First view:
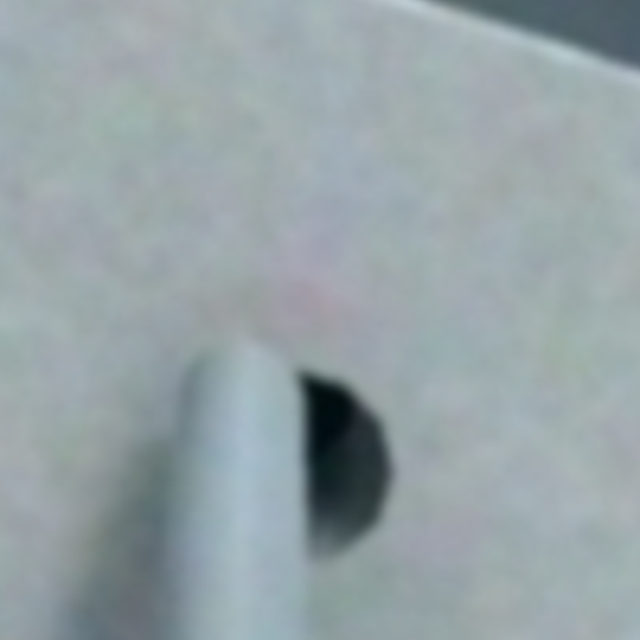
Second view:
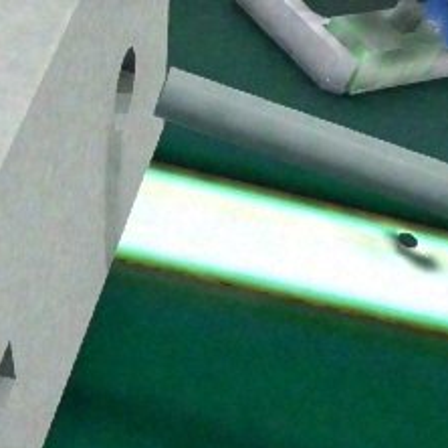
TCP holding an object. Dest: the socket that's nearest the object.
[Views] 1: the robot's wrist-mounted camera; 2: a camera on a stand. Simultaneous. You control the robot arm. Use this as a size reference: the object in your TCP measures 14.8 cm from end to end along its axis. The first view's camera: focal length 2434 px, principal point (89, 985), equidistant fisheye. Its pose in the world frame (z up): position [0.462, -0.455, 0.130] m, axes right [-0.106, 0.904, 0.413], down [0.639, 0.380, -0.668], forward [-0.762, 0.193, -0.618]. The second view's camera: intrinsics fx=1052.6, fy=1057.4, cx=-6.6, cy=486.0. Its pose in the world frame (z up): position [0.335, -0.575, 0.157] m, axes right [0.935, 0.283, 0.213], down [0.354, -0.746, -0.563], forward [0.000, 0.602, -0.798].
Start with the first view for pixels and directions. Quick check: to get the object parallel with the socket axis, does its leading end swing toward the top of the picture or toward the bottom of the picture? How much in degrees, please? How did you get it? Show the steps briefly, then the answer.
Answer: Leading end at (239, 395)
20 mm back along its center line: (235, 577)
If it were straight, that would be at (246, 466)
The difference has a component of 116.0 px toward the bottom of the picture
At about 19.72 px/mm, that's 116.0 / 19.72 = 5.9 mm
Its tail end leans asin(5.9 / 20) = 17° that way, so its leading end points toward the top of the picture
=> down, 17°

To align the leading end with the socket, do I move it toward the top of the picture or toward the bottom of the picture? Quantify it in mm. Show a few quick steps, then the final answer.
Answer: Leading end at (239, 395), socket at (291, 469)
Gap along the axis ≈ 6.9 mm
Pushed straight in, it lands at (237, 375)
Its miss has a component of 92.7 px toward the top of the picture
Scale that way ≈ 16.37 px/mm
Offset = 92.7 / 16.37 = 5.7 mm
=> down, 5.7 mm

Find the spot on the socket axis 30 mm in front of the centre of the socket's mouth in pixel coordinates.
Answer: (314, 595)

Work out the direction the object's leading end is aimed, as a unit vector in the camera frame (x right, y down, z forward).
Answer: [0.06, -0.65, 0.75]

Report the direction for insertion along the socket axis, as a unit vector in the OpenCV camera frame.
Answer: [0.04, -0.40, 0.91]

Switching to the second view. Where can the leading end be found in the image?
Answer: (161, 91)

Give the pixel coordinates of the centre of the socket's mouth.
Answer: (124, 89)

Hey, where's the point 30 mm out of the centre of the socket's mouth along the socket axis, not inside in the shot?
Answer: (325, 117)

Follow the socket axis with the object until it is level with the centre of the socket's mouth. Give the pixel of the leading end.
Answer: (116, 85)

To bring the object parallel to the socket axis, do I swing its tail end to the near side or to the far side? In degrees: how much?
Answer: near side, 14°

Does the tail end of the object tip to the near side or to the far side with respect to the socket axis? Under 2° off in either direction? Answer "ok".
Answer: far side
